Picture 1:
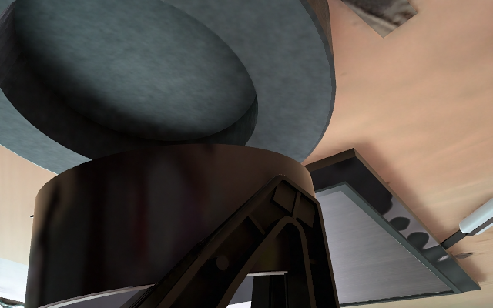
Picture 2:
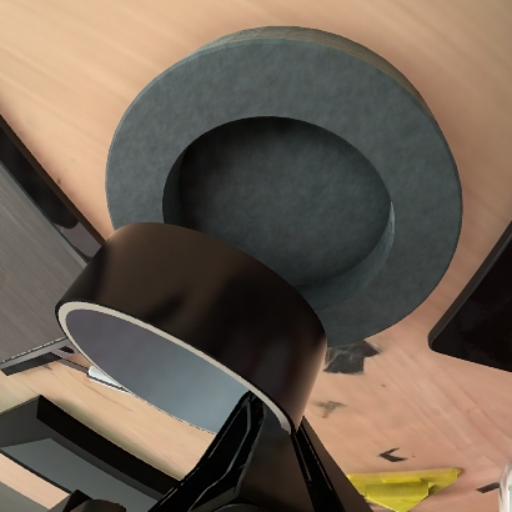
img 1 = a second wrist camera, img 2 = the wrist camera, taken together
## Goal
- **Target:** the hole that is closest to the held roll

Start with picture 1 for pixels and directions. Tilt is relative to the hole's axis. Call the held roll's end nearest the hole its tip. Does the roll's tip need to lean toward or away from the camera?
It needs to lean away from the camera.
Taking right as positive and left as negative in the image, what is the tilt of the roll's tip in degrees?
-15°
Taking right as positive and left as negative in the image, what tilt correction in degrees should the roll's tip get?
15°
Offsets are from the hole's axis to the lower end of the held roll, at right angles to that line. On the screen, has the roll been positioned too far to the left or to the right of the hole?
It has been positioned too far to the right.
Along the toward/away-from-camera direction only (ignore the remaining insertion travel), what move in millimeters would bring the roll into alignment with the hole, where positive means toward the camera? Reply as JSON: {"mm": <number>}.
{"mm": 10}
